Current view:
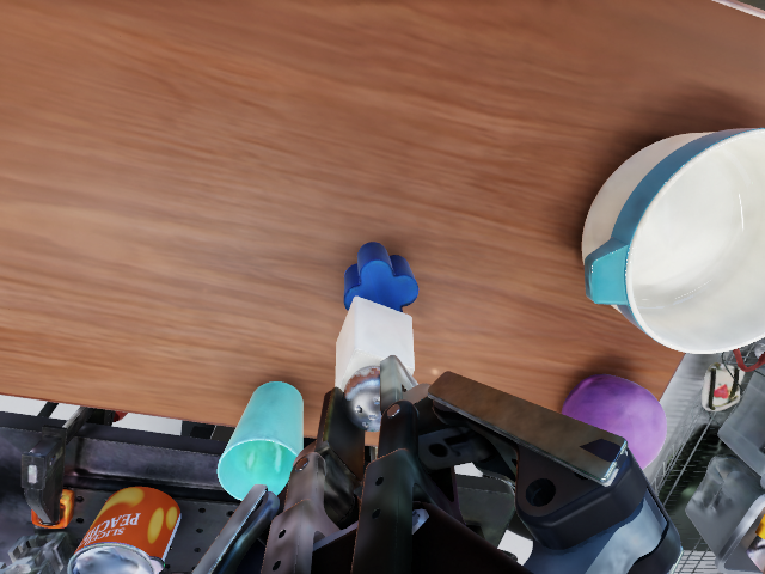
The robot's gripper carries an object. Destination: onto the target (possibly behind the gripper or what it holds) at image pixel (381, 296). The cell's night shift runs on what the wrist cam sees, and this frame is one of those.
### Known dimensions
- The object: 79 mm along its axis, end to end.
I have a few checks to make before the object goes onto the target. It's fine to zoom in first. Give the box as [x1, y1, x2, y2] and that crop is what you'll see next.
[250, 230, 490, 470]
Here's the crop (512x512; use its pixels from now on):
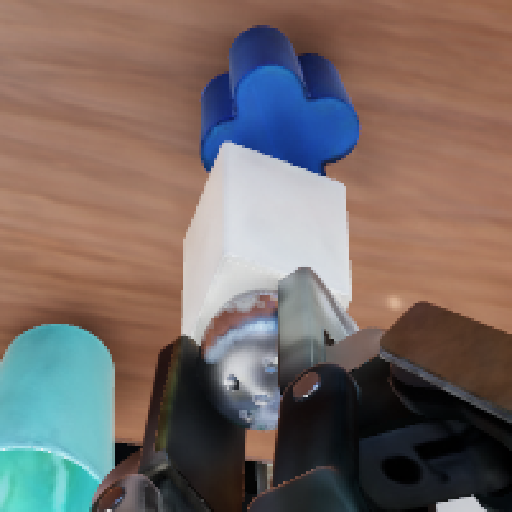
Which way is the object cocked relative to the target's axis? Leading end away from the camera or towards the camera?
away
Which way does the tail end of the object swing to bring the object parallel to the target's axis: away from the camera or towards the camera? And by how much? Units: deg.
away, 2°
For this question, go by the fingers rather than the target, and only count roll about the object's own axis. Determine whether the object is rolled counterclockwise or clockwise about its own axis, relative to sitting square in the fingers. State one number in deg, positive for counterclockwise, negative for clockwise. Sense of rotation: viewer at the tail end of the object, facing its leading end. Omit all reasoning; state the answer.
34
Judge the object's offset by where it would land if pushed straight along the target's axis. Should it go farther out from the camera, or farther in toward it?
Farther in toward the camera, 15 mm.
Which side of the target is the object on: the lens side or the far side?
the far side
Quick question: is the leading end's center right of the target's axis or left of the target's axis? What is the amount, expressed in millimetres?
left, 8 mm
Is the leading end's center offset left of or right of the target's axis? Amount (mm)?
left, 8 mm
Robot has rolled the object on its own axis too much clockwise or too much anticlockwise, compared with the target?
anticlockwise
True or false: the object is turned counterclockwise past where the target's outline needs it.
True
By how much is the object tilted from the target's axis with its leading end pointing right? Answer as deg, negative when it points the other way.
4
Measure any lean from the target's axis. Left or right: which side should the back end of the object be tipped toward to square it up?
Right
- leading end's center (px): (264, 212)
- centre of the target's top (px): (280, 141)
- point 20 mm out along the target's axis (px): (287, 172)
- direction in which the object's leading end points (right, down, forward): [-0.01, -0.33, 0.94]
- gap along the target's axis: 9 mm
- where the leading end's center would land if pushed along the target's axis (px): (262, 197)
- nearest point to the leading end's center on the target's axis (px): (283, 154)
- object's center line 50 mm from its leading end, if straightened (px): (279, 317)
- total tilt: 4°
